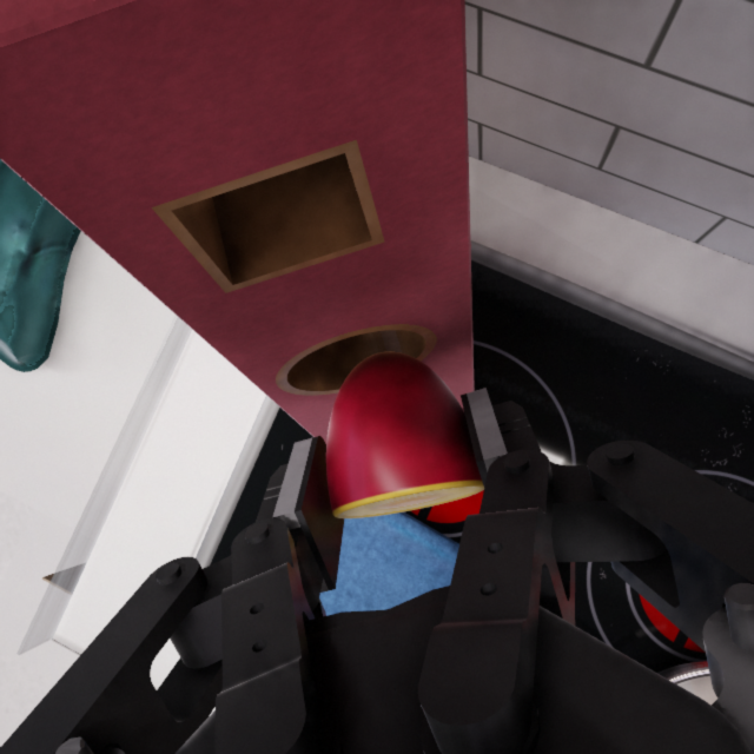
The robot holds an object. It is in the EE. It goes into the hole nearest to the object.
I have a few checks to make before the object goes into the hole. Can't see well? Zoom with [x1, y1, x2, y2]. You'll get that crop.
[230, 280, 560, 610]
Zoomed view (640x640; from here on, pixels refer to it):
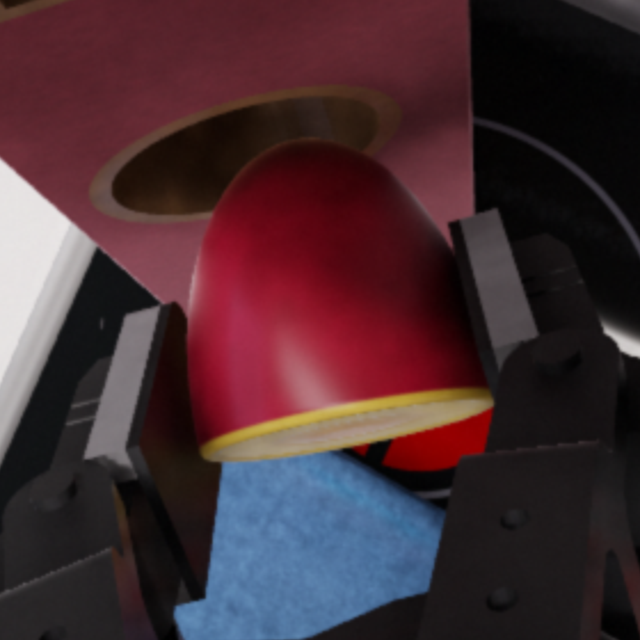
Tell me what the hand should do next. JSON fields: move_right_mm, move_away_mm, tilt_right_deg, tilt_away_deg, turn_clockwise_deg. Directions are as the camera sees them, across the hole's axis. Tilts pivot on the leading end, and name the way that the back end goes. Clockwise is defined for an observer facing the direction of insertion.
{"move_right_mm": -6.9, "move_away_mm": 2.7, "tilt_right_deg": 5, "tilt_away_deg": -1, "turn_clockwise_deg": 0}
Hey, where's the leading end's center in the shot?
(294, 143)
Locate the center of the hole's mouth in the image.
(247, 160)
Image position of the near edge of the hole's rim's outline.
(230, 111)
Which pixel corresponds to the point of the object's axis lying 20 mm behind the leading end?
(322, 284)
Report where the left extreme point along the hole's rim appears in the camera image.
(114, 199)
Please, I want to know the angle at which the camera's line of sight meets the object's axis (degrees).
72
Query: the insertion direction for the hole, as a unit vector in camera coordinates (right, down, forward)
[-0.27, -0.91, 0.31]
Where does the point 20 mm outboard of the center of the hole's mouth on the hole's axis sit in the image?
(286, 295)
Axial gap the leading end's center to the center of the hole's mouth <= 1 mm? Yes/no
yes
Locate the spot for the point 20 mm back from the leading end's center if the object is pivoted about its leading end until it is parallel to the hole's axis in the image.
(335, 280)
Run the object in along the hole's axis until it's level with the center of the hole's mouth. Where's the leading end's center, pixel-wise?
(293, 139)
